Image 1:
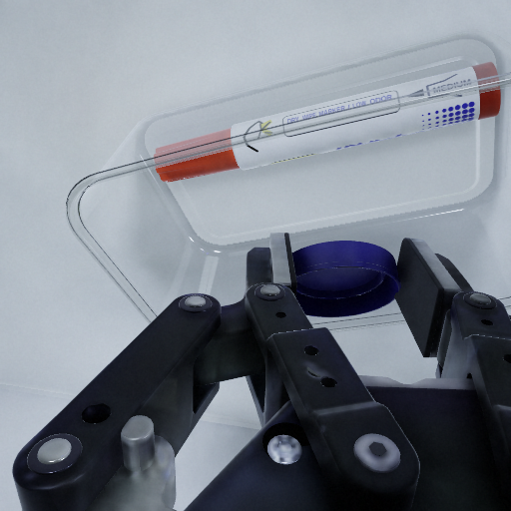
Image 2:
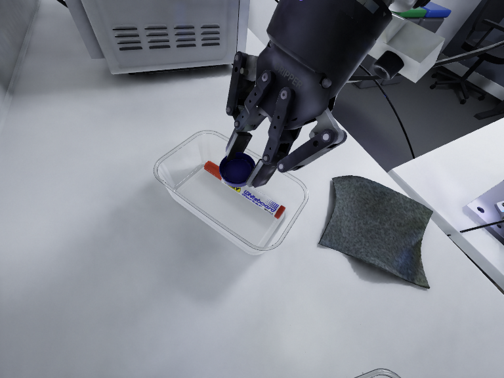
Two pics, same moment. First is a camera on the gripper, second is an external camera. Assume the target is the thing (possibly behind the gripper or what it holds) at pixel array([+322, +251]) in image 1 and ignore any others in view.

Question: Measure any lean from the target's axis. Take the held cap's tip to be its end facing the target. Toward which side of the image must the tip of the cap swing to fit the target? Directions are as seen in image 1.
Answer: Right

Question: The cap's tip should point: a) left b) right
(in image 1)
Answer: b

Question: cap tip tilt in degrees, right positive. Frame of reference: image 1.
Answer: -2

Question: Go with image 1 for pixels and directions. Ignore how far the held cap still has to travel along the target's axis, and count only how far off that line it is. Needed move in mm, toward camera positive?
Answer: -5.2 mm

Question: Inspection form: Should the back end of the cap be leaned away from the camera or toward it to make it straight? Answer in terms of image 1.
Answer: The back end should be leaned 13° toward the camera.

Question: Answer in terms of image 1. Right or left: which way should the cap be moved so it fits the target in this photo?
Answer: left
